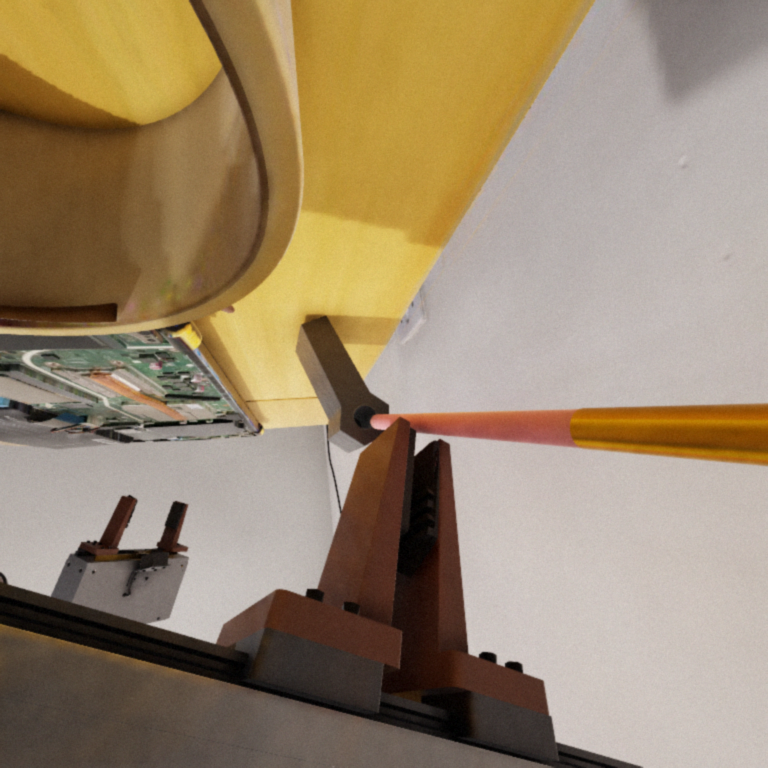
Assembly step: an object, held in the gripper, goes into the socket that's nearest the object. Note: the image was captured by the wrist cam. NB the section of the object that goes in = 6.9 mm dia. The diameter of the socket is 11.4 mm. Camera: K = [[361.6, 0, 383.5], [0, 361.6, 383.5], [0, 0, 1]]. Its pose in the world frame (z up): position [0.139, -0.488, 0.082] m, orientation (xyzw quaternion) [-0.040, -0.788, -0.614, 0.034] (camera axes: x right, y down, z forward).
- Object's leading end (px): x=375, y=421
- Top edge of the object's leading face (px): x=375, y=415
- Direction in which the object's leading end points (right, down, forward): [-0.36, 0.08, 0.93]
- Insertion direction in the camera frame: [-0.30, 0.26, 0.92]
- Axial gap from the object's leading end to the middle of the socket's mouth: 5.7 mm
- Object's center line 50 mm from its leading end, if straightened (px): x=415, y=397
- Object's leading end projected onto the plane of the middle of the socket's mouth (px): x=372, y=423
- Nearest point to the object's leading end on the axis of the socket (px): x=368, y=414
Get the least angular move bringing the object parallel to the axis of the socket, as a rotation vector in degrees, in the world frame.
[10, -3, 3]
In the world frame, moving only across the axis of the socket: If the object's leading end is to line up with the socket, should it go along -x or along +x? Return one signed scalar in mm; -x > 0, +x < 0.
-2.8
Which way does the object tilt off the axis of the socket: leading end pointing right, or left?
Left
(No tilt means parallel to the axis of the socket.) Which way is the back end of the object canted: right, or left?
It's canted right.
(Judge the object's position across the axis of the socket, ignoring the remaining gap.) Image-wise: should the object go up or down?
Up
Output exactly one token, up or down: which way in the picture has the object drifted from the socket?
down
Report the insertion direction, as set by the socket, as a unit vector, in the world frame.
[0.32, 0.95, 0.00]
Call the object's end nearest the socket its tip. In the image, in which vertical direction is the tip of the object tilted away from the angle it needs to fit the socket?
Up
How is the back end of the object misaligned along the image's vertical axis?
Tilted down
